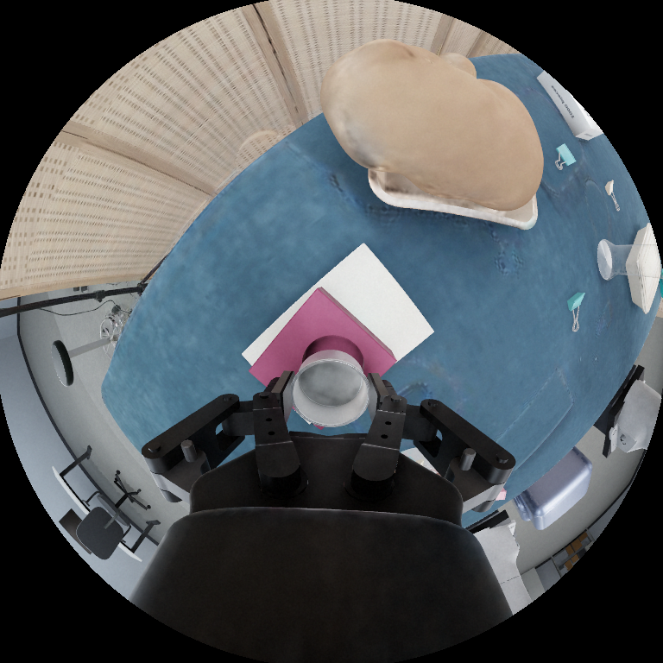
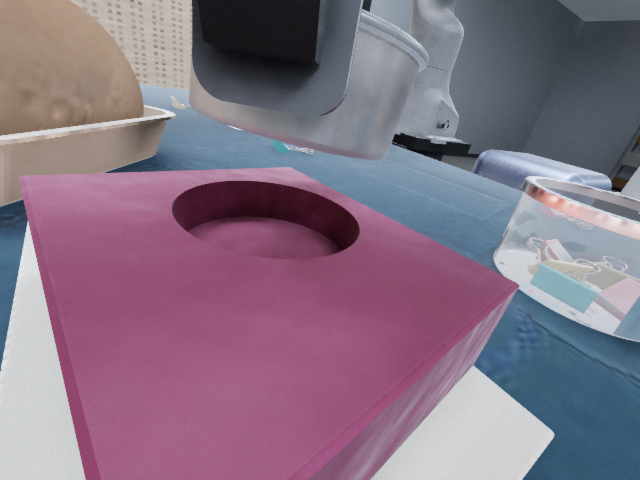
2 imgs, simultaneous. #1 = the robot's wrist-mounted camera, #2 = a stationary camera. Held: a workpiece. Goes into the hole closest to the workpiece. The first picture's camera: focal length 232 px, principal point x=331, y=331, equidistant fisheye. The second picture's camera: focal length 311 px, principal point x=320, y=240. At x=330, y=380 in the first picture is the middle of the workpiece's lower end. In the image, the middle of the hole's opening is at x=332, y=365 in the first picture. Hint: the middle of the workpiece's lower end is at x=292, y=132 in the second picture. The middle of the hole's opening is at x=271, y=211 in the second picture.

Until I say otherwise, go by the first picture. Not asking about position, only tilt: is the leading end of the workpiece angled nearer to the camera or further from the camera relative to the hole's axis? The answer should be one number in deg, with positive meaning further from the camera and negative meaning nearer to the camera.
-3
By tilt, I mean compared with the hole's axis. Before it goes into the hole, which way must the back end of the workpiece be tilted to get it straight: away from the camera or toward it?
The back end must be tilted 3° toward the camera.
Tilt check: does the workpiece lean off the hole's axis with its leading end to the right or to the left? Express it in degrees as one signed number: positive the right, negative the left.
-5
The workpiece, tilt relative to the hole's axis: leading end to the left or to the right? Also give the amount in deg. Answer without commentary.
5 degrees left
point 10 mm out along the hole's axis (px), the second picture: x=276, y=175
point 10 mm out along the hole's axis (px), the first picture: x=331, y=370
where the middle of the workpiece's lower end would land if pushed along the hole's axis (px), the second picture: x=280, y=213
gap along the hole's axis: 21.5 mm
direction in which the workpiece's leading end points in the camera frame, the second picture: [-0.26, 0.89, 0.38]
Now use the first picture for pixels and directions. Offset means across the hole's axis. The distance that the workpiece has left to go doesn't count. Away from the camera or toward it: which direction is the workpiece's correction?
Toward the camera.
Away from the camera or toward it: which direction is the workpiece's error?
Away from the camera.
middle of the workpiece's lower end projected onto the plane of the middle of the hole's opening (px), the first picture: x=332, y=368
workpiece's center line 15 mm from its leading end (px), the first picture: x=330, y=391
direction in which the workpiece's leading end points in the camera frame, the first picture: [0.01, -0.28, 0.96]
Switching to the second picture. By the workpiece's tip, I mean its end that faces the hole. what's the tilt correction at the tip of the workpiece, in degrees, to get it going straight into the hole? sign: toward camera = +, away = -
-3°
